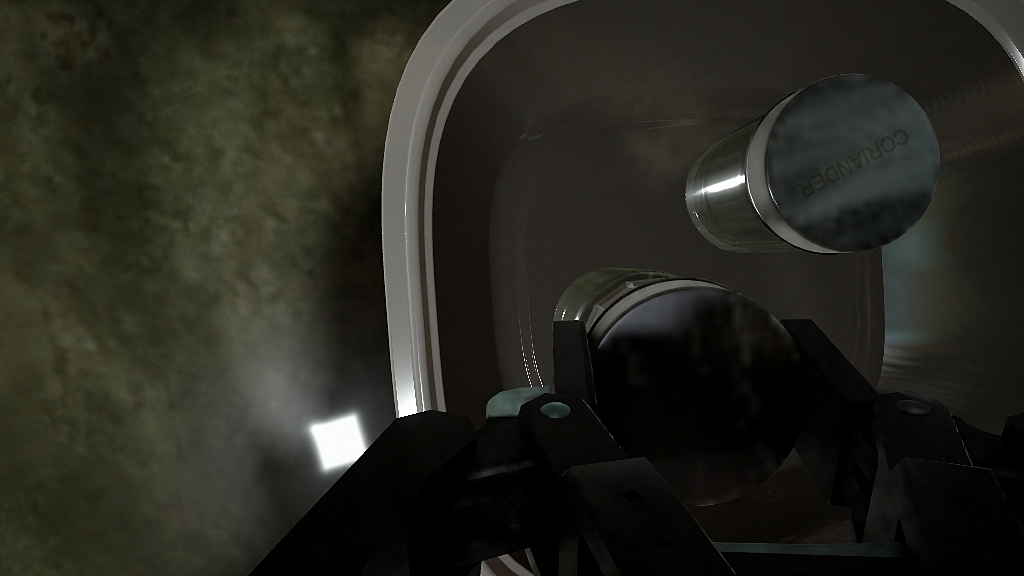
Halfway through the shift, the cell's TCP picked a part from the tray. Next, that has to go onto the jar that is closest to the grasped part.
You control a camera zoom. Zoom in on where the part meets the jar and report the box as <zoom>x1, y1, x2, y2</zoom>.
<zoom>520, 206, 890, 576</zoom>
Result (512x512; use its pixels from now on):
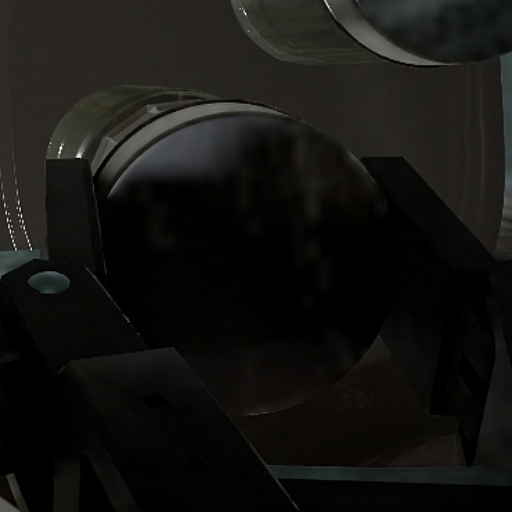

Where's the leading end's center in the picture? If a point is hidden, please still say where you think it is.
(222,244)

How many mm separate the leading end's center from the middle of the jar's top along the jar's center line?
Can't tell exactly from nearly end-on: about 21 to 42 mm. A look from the side would help.

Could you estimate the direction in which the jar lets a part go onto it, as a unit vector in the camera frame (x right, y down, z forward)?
[-0.02, -0.03, 1.00]

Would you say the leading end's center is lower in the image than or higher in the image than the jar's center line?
lower

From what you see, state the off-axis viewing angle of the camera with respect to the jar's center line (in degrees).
13.7

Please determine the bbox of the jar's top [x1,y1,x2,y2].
[88, 101, 295, 308]

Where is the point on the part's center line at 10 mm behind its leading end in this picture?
(235,259)

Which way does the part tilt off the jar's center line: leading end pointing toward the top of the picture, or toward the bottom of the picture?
up

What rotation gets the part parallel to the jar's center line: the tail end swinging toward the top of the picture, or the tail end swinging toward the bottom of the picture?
up

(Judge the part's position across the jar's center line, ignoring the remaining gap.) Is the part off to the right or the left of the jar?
It's off to the left.

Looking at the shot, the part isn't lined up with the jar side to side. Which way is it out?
Left

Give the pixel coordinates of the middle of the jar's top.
(192,205)

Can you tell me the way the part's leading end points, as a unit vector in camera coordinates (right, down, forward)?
[0.03, -0.10, 0.99]

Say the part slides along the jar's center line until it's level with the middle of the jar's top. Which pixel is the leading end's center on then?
(183,218)

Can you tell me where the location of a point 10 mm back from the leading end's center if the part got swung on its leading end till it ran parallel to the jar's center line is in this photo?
(238,255)

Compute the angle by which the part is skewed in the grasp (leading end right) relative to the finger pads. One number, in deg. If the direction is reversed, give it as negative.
0.6
